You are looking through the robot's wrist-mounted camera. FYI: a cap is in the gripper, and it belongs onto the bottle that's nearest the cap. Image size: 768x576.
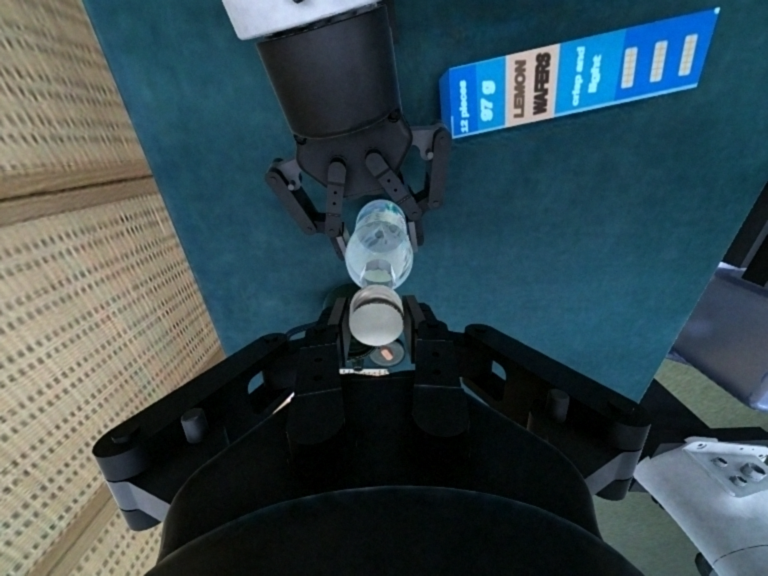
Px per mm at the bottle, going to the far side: 1.3
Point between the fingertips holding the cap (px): (376, 316)

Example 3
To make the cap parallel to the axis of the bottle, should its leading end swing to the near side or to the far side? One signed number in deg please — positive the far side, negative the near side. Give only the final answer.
+0.9
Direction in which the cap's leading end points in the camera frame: [-0.05, -0.49, 0.87]
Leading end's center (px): (376, 306)
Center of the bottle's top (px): (377, 284)
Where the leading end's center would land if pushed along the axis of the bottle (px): (377, 282)

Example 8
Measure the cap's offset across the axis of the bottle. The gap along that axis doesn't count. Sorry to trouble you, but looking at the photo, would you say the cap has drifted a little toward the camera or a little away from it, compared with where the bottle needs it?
toward

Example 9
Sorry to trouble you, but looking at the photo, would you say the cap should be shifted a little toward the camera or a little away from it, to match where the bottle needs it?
away
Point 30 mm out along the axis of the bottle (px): (376, 307)

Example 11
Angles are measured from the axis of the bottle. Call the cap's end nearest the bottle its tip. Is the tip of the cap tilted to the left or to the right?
The tip is tilted to the left.

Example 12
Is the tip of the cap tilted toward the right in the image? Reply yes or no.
no
